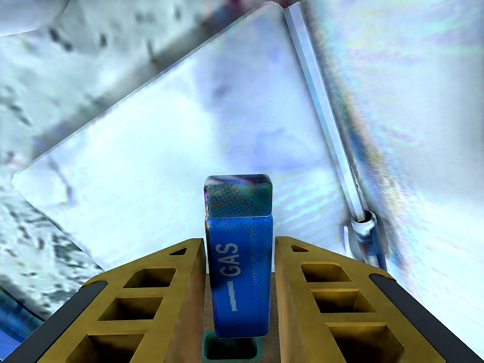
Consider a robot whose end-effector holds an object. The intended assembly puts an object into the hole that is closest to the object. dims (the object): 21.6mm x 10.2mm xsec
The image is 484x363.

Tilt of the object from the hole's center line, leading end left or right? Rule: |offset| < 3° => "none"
none

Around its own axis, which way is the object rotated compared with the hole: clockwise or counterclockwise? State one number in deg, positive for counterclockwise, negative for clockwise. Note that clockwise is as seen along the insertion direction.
1

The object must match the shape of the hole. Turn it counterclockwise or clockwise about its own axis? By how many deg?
1° clockwise

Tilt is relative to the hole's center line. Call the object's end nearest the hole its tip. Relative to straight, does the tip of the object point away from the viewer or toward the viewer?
toward

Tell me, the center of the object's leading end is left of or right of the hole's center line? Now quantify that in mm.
4.7 mm right

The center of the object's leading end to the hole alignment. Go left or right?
left

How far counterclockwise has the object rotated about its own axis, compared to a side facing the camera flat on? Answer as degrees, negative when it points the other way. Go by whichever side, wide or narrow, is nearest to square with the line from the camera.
1

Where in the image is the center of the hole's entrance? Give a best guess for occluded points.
(230, 345)

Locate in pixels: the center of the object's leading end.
(241, 329)

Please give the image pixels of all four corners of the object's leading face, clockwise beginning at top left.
(216, 320), (265, 318), (268, 339), (215, 341)

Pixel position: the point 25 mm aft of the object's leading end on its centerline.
(240, 283)

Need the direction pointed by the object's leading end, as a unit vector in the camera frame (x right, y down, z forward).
[0.02, 0.91, 0.41]

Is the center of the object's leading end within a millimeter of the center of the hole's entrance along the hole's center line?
no

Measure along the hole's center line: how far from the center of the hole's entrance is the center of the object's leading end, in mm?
11.8 mm

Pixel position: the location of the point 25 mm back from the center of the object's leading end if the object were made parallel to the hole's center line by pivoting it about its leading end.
(241, 288)

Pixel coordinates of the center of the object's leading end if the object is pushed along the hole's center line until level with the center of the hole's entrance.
(241, 345)

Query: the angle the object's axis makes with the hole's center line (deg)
6
